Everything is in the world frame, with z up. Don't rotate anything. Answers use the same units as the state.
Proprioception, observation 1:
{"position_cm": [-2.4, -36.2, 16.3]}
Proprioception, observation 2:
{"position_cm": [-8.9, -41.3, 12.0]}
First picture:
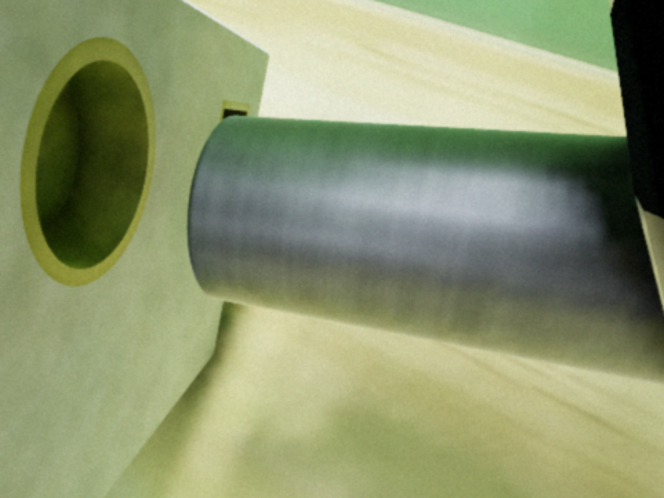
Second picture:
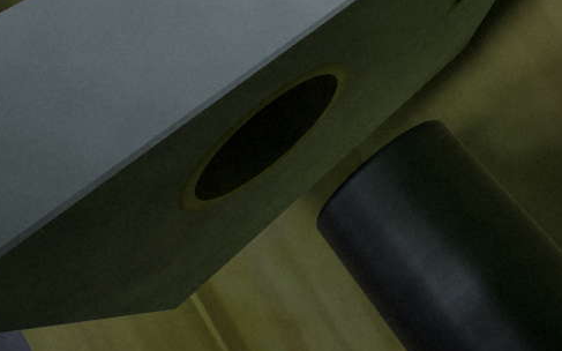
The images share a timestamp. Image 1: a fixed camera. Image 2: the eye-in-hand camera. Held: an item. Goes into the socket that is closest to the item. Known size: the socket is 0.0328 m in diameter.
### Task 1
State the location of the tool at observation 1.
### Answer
[-2.4, -36.2, 16.3]
